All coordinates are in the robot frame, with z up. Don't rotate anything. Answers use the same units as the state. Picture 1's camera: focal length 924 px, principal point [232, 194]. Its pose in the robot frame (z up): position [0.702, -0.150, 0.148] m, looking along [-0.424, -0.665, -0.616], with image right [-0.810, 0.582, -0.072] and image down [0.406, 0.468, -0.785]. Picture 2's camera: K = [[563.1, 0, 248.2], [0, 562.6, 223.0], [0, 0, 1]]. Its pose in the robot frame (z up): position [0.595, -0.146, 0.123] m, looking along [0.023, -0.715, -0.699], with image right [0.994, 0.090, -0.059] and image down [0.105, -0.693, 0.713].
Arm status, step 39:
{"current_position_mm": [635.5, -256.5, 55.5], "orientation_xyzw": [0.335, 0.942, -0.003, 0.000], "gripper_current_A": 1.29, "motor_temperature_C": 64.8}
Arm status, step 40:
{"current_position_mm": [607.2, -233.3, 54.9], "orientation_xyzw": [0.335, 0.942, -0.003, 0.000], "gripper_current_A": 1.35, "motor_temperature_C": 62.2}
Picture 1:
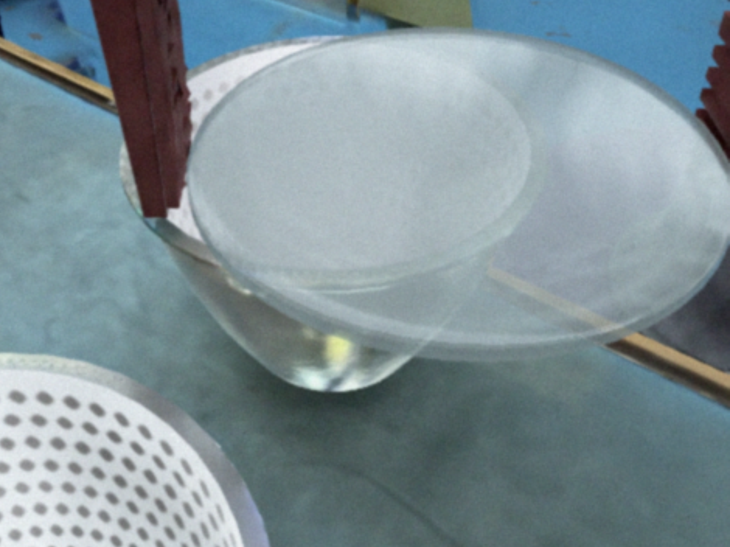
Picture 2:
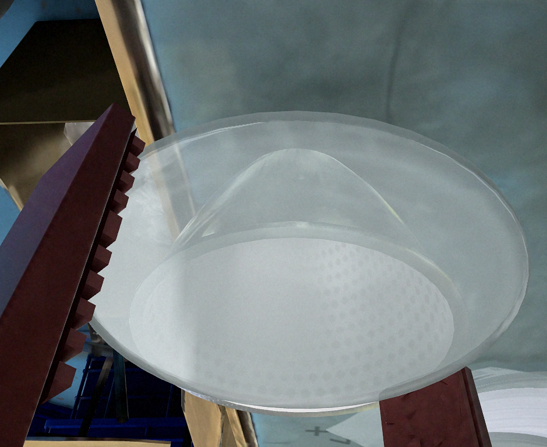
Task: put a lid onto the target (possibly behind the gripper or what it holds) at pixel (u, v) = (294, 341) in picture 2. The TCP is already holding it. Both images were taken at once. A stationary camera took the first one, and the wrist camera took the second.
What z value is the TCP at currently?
54.9
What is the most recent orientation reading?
[0.335, 0.942, -0.003, 0.000]
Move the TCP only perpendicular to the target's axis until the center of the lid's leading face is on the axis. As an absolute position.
[611.5, -257.8, 54.9]
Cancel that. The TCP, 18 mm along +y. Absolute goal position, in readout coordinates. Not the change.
[607.2, -215.3, 54.9]
